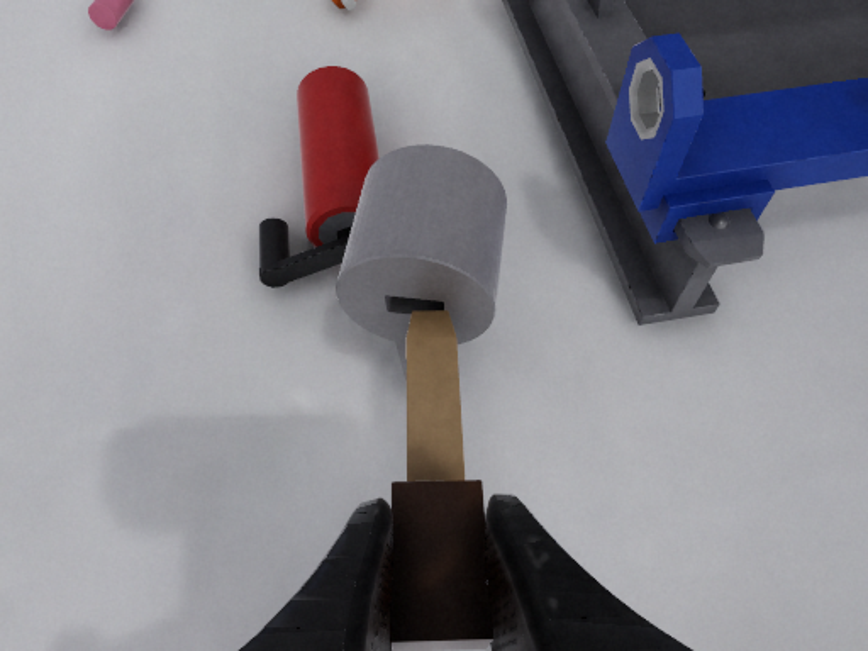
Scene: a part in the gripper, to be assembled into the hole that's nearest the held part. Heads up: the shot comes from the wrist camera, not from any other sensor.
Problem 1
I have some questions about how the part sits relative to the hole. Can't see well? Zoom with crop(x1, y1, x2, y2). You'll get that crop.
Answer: crop(280, 250, 540, 510)
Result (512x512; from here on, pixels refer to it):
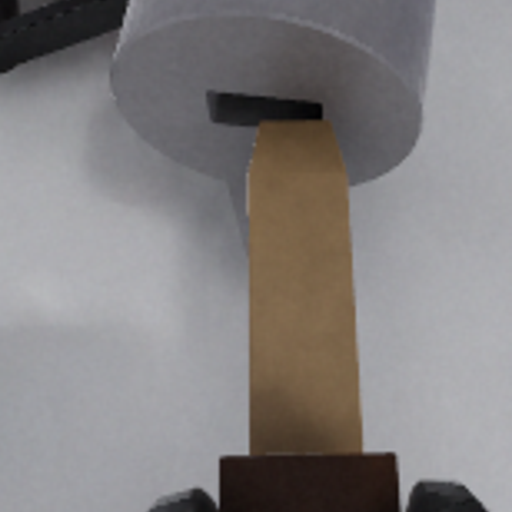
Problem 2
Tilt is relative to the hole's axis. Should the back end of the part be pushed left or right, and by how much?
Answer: Left, 9°
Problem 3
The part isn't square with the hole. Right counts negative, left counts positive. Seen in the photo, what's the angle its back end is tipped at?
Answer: -9°
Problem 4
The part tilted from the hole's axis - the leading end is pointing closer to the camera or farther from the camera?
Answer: Farther
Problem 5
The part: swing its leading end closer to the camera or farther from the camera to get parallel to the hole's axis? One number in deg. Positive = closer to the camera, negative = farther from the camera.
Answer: 4
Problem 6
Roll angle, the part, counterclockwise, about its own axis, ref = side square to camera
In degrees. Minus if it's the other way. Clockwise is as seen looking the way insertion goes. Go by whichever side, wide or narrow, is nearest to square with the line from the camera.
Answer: -2
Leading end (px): [294, 123]
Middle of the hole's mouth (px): [264, 113]
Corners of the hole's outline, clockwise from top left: [205, 90], [322, 102], [322, 135], [210, 122]
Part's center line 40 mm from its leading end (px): [305, 425]
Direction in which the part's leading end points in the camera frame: [-0.03, -0.82, 0.57]
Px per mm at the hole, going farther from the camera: 4.3
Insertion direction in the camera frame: [0.14, -0.84, 0.52]
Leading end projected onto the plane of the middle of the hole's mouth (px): [296, 115]
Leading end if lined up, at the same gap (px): [263, 121]
